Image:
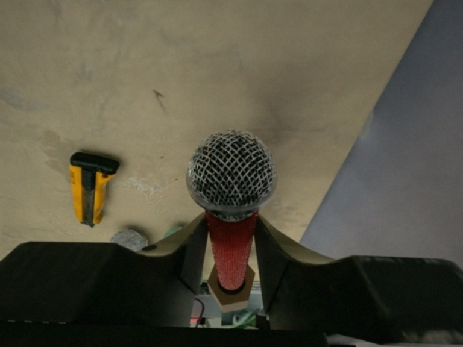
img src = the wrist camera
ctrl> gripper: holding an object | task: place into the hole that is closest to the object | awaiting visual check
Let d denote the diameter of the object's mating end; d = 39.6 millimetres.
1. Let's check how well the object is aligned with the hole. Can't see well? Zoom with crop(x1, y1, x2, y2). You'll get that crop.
crop(170, 190, 290, 310)
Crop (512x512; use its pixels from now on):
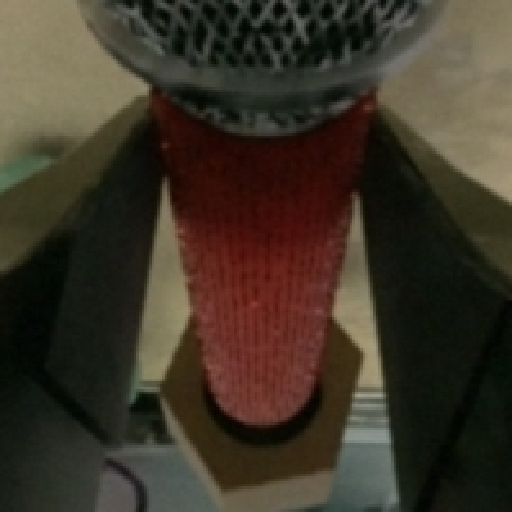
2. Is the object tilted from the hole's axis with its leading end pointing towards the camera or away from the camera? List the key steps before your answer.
If it were straight, the object would be seen about 17° from end-on
It's seen about 14° from end-on
Its tail end leans 17 - 14 = 3° towards the camera, so its leading end points away from the camera
So: Away
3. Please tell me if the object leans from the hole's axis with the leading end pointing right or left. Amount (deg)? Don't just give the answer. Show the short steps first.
Leading end at [261, 359]
50 mm back along its center line: [262, 310]
If it were straight, that would be at [261, 301]
The difference has a component of 0.5 px right
At about 3.47 px/mm, that's 0.5 / 3.47 = 0.1 mm
Its tail end leans asin(0.1 / 50) = 0° that way
So: 0 degrees
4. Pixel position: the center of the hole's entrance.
[262, 372]
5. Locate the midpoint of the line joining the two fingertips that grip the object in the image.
[264, 90]
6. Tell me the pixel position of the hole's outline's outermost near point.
[263, 446]
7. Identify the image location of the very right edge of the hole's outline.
[325, 371]
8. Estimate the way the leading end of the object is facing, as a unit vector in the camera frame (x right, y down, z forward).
[0.00, 0.70, 0.71]
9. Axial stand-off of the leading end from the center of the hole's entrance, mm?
Can't tell exactly from this far: about 12 to 44 mm. A closer look would help.
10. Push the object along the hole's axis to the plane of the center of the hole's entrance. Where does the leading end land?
[261, 381]
